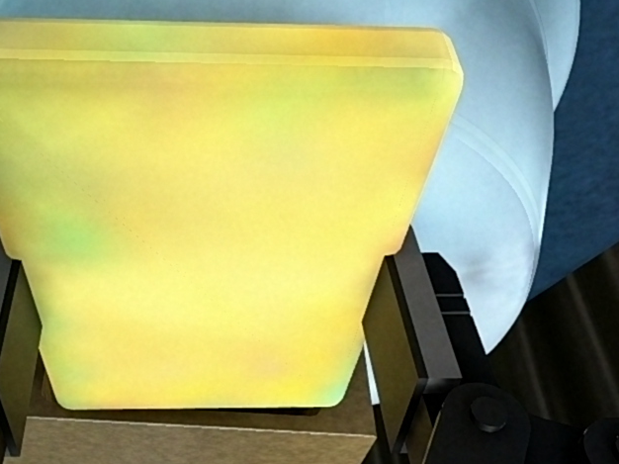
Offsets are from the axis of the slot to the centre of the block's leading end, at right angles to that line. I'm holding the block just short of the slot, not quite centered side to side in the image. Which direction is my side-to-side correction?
Leftward.
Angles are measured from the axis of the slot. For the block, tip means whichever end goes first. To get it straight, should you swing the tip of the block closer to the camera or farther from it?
closer
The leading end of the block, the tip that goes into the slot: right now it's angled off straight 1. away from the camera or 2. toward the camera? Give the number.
1
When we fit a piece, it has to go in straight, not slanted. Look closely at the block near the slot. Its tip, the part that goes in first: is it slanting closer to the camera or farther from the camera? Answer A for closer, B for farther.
B
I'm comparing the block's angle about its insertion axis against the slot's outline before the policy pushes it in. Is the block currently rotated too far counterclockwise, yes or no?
Yes.
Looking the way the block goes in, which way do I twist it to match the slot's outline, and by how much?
Clockwise, 2°
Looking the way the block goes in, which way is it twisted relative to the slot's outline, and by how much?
Counterclockwise, 2°
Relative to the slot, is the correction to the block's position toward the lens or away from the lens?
Away from the lens
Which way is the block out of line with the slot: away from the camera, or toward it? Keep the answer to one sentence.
It is out of line toward the camera.
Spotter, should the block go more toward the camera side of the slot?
No
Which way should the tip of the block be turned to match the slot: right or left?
Left
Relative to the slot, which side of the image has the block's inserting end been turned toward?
Right
